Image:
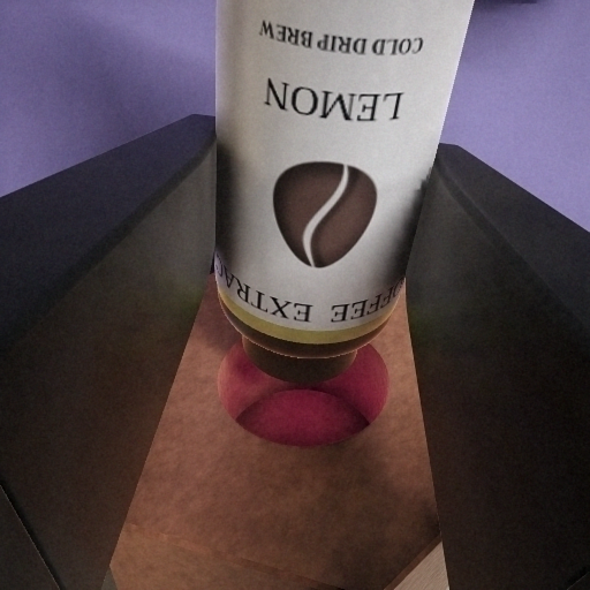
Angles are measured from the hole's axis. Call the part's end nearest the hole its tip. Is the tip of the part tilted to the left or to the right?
The tip is tilted to the left.
